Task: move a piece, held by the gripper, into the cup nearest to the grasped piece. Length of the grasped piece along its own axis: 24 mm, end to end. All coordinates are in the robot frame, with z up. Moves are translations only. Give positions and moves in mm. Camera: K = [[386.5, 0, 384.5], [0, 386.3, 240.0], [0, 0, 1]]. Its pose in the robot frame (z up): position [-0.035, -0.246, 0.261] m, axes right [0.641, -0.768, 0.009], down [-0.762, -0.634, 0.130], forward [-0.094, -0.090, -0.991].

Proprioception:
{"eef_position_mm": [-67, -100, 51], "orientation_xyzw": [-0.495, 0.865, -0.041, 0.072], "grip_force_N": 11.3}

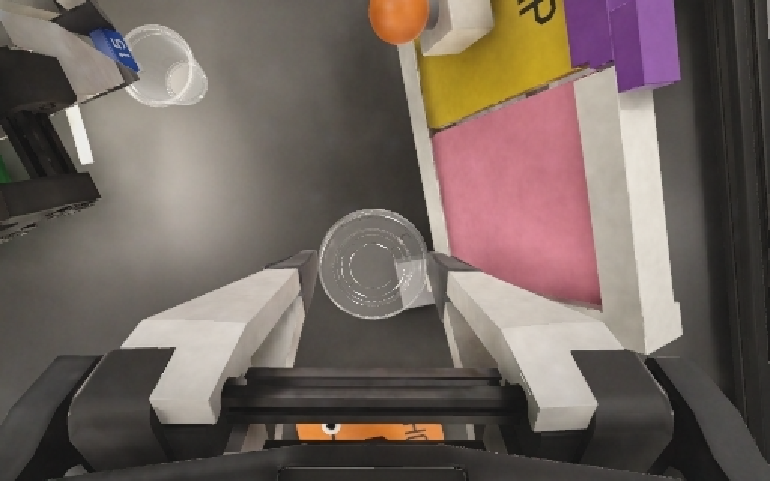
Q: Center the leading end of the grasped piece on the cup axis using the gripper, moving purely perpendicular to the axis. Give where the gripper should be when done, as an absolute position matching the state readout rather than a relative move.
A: [-65, -107, 51]

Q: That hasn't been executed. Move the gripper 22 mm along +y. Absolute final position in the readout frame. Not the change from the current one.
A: [-67, -78, 51]
